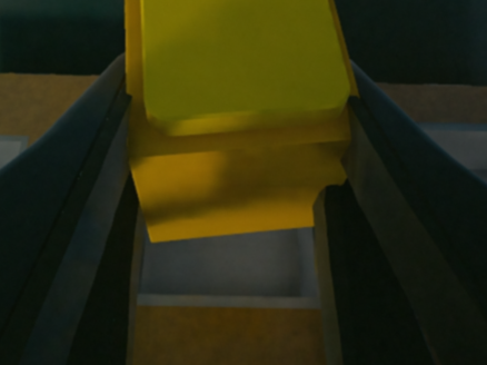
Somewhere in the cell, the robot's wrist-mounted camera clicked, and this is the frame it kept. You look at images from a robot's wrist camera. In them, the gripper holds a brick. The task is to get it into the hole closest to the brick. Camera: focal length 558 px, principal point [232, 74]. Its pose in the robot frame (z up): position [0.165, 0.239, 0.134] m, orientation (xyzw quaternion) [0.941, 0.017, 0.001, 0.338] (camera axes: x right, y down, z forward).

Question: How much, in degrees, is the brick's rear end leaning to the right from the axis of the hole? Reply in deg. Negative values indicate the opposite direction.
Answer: 1
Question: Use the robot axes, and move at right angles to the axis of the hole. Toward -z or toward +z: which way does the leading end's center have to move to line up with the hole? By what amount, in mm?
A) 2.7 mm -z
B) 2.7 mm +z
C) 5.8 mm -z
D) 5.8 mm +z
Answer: D
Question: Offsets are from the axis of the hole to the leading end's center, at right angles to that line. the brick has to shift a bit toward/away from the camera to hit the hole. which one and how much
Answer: toward, 6.1 mm
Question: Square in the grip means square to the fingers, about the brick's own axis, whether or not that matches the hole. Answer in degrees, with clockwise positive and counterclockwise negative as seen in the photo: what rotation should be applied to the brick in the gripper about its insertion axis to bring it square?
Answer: +7°
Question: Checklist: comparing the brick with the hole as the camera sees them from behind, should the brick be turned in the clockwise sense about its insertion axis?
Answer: Yes
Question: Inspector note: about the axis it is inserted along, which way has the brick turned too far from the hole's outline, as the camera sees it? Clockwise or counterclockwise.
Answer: counterclockwise
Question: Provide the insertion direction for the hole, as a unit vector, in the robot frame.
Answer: [0.00, -0.95, -0.31]
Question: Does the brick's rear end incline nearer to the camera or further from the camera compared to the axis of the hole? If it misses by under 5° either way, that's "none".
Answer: none
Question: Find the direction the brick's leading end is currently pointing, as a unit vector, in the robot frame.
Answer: [-0.02, -0.95, -0.32]
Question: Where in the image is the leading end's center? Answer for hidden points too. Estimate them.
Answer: [227, 156]
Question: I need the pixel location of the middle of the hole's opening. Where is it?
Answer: [223, 203]
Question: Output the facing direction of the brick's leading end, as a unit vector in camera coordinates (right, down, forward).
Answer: [-0.05, 0.53, 0.85]
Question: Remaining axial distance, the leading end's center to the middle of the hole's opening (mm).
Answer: 10.6 mm
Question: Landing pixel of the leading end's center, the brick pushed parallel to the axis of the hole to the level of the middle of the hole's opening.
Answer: [226, 176]
